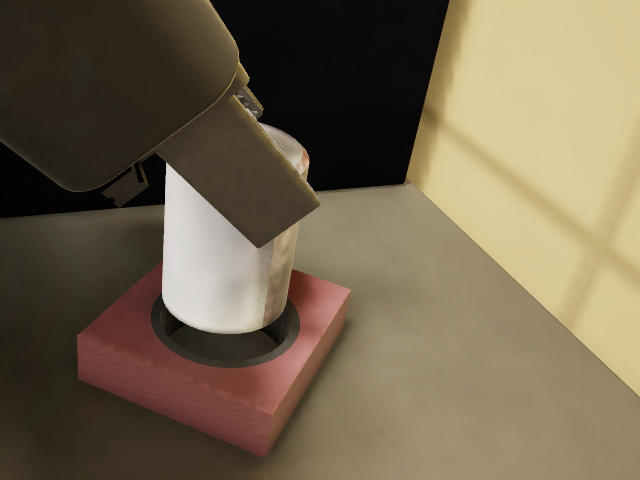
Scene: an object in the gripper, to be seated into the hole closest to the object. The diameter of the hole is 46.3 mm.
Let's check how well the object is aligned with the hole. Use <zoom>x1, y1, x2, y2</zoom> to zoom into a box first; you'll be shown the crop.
<zoom>40, 170, 300, 430</zoom>
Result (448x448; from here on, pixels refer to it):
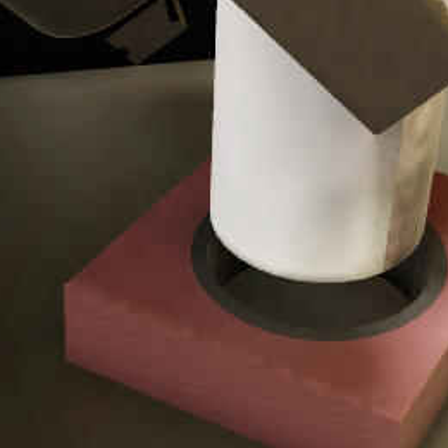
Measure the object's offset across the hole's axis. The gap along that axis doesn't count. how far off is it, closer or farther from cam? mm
farther, 5.5 mm
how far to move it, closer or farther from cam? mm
closer, 5.5 mm
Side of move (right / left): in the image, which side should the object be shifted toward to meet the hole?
Right
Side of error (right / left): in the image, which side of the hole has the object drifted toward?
Left
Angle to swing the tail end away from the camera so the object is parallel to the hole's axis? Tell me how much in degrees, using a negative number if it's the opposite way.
0
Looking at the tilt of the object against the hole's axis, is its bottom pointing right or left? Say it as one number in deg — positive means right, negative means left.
0
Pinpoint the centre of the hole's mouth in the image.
(321, 252)
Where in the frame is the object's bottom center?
(318, 217)
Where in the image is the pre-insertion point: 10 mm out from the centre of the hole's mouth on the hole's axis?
(326, 214)
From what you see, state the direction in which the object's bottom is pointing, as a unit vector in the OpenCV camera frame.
[-0.15, 0.84, 0.52]
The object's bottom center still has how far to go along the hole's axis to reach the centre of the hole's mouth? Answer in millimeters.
4.9 mm
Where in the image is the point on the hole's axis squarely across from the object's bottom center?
(323, 234)
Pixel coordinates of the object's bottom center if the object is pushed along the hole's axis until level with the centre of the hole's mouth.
(316, 235)
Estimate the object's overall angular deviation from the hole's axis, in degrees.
0 deg
